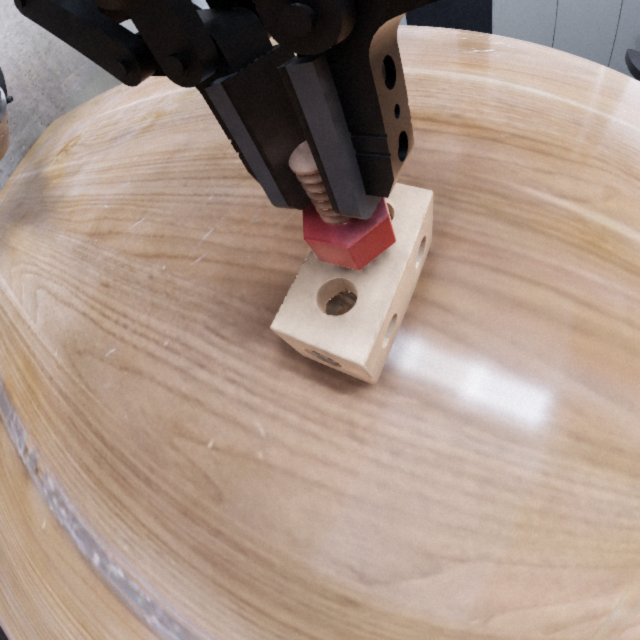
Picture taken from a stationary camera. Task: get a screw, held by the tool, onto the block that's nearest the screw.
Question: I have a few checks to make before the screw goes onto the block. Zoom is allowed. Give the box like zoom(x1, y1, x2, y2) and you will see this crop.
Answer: zoom(190, 80, 550, 440)
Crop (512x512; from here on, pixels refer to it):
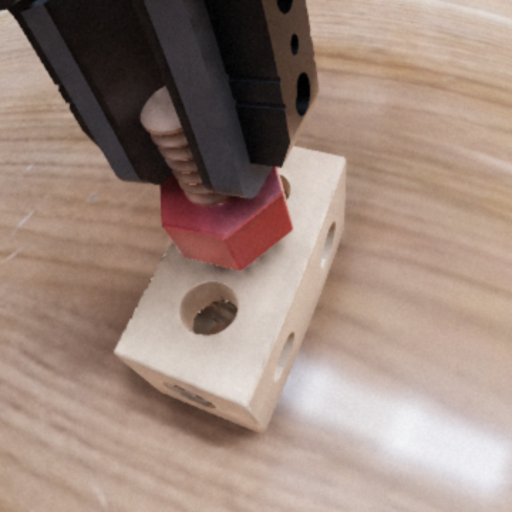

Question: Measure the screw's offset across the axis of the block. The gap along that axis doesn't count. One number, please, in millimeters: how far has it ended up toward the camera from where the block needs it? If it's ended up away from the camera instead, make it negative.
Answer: -4 mm

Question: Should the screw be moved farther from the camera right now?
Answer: No

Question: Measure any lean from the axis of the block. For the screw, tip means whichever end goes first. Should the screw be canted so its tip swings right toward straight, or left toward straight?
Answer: Left

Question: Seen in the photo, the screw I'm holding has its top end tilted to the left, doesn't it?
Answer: Yes

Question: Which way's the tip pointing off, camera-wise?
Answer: Toward the camera.
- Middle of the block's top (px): (238,244)
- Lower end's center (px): (234,219)
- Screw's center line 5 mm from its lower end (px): (227,204)
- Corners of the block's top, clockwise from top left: (229,132), (347,155), (247,408), (110,352)
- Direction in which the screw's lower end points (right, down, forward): [0.36, 0.36, 0.86]
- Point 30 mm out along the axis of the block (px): (204,141)
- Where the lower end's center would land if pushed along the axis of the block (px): (236,227)
